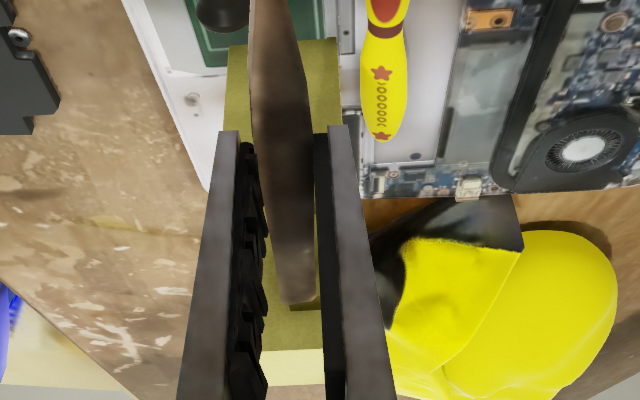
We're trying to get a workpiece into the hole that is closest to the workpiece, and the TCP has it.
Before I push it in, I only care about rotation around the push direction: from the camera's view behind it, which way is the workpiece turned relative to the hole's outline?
Counterclockwise
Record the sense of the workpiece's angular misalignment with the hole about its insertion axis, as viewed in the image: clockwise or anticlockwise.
anticlockwise
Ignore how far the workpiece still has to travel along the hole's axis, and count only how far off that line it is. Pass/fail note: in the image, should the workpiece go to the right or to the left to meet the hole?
To the right
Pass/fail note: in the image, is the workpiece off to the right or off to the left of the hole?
Off to the left
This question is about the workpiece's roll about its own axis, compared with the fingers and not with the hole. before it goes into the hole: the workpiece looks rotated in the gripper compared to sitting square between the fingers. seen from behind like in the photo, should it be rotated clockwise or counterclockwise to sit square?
clockwise
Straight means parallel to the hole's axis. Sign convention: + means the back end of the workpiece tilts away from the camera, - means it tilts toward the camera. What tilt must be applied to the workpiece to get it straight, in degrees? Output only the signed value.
-6
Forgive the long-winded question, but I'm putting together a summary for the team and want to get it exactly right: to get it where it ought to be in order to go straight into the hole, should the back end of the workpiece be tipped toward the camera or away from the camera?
Toward
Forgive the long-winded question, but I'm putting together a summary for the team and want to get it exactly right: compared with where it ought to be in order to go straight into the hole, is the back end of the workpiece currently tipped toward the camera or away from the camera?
Away
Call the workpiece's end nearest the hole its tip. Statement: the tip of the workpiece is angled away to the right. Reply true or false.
false
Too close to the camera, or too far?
Too far.
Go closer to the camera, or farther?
Closer.
